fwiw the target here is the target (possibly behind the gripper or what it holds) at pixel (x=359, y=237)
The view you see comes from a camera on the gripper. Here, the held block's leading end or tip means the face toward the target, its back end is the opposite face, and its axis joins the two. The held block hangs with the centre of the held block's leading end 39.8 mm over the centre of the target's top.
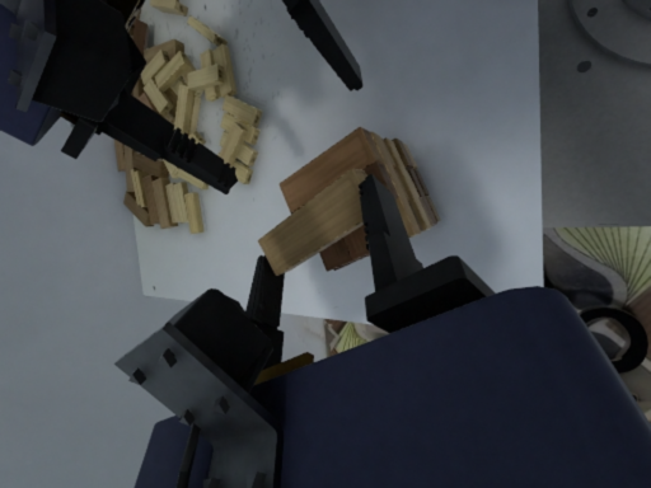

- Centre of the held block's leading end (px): (323,225)
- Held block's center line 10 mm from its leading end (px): (312,227)
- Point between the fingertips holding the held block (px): (318,230)
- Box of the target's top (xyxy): [338, 213, 382, 260]

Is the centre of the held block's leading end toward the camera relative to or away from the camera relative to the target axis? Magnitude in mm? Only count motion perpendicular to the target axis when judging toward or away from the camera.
0.5 mm away

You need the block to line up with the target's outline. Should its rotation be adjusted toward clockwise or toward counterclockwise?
It should be adjusted toward clockwise.

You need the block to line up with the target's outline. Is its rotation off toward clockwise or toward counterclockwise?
It's off toward counterclockwise.

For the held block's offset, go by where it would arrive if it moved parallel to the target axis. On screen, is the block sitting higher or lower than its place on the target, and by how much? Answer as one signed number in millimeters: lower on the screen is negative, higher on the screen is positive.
+10.4 mm

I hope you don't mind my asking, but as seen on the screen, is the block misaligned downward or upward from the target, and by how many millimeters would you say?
Upward, 10.4 mm

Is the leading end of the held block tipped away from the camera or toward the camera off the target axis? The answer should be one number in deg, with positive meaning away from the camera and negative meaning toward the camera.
1

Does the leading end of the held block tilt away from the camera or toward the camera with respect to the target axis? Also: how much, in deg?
1 degree away
